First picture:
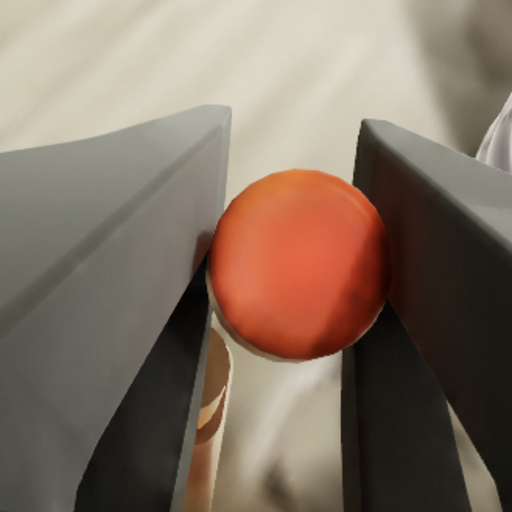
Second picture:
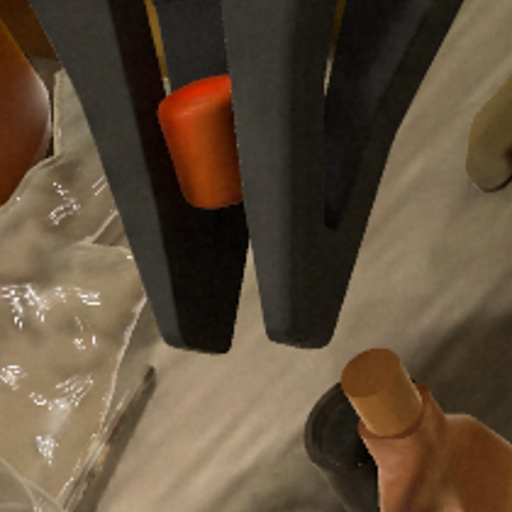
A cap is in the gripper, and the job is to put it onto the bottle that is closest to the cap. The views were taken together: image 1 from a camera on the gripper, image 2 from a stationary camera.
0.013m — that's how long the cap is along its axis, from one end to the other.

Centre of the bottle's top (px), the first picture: [184, 364]
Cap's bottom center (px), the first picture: [290, 273]
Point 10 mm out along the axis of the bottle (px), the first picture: [193, 332]
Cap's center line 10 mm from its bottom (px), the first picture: [299, 263]
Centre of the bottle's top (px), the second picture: [369, 372]
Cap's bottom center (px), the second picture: [232, 189]
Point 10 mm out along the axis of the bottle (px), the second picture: [343, 328]
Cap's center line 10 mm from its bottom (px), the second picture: [208, 116]
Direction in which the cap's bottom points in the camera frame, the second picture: [0.29, 0.81, 0.51]
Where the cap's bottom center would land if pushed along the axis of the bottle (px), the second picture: [340, 360]
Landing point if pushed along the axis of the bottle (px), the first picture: [234, 400]
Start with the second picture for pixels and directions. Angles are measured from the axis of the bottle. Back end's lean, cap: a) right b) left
a
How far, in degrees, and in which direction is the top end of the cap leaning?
13° to the right
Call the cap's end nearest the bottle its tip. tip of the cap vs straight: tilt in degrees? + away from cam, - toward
-12°
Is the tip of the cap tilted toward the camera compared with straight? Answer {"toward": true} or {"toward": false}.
{"toward": true}
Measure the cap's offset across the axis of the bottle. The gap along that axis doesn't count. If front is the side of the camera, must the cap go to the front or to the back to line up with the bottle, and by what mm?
To the front, 5.5 mm.
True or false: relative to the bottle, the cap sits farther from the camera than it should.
True
